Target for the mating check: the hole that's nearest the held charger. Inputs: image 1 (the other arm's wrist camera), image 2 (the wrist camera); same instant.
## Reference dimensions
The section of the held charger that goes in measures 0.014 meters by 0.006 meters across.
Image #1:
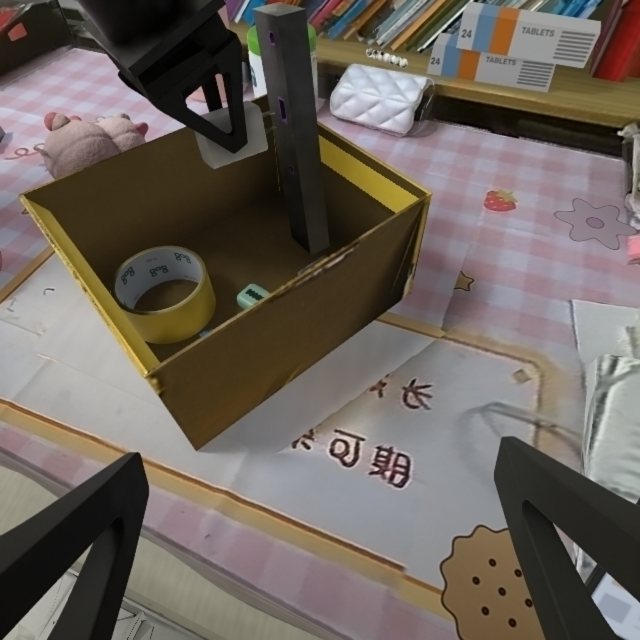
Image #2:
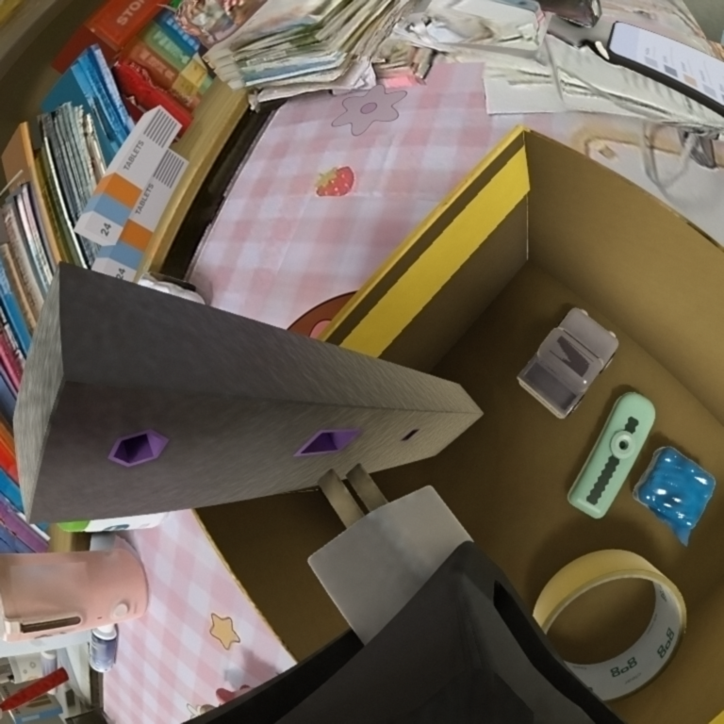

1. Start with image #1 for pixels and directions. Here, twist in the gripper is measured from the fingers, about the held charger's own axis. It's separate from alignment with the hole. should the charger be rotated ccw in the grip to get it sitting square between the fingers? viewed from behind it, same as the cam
no

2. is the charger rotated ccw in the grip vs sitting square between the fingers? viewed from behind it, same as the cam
yes

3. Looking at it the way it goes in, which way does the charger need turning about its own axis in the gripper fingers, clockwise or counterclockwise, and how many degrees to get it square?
6° clockwise

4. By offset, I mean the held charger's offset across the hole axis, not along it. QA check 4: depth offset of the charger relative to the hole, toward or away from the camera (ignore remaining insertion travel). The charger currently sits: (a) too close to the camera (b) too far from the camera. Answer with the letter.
b

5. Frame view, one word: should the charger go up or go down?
up

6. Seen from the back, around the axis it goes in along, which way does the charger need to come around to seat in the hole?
Clockwise

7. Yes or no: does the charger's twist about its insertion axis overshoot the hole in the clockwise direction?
No

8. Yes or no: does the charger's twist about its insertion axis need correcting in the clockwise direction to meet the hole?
Yes
